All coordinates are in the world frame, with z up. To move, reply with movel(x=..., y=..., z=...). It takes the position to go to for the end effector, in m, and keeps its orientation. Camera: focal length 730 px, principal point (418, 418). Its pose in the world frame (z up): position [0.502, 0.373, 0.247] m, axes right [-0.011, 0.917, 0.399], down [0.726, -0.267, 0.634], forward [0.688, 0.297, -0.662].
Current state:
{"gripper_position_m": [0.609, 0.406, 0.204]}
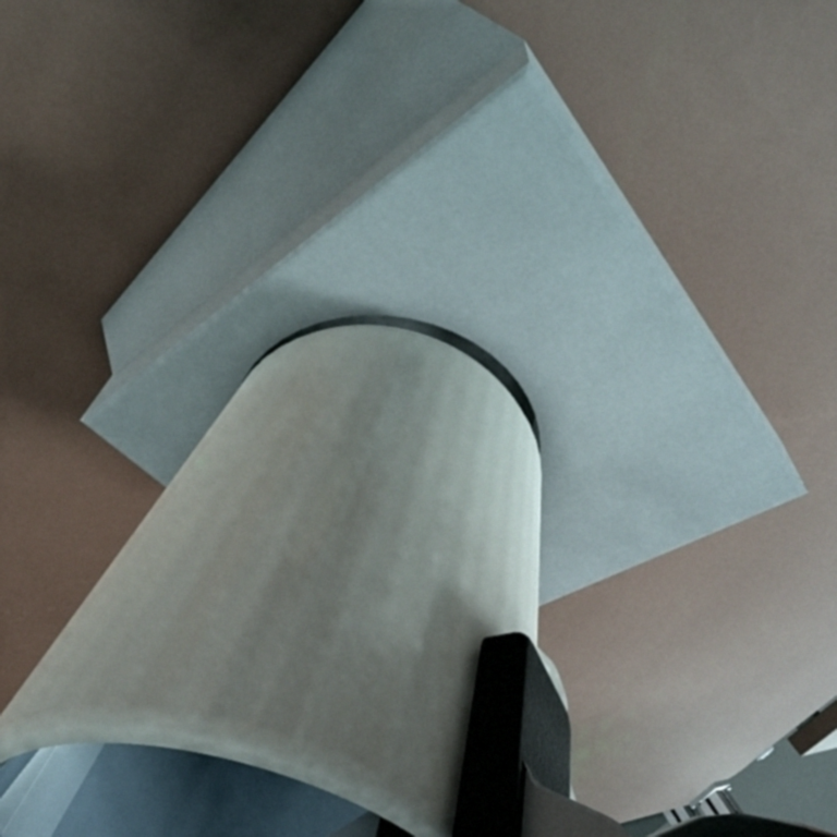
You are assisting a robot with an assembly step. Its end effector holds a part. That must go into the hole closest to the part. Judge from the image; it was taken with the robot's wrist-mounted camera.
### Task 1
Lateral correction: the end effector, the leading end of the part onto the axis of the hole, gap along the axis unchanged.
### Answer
movel(x=0.610, y=0.406, z=0.204)
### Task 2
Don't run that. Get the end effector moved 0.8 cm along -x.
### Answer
movel(x=0.601, y=0.406, z=0.204)
